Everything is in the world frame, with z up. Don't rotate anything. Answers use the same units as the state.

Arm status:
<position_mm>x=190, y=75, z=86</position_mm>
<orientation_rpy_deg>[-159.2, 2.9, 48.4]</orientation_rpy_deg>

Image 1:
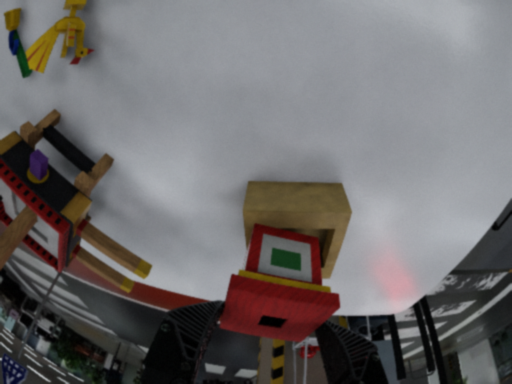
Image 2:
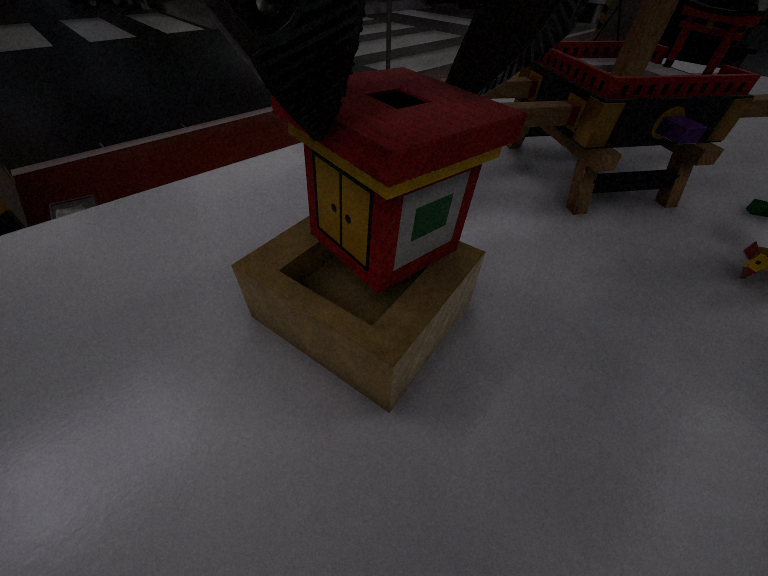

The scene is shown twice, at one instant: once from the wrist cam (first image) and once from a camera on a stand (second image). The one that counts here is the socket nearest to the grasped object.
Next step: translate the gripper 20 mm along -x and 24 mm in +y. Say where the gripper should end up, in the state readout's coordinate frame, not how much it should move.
x=170, y=99, z=86
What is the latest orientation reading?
[-159.2, 2.9, 48.4]
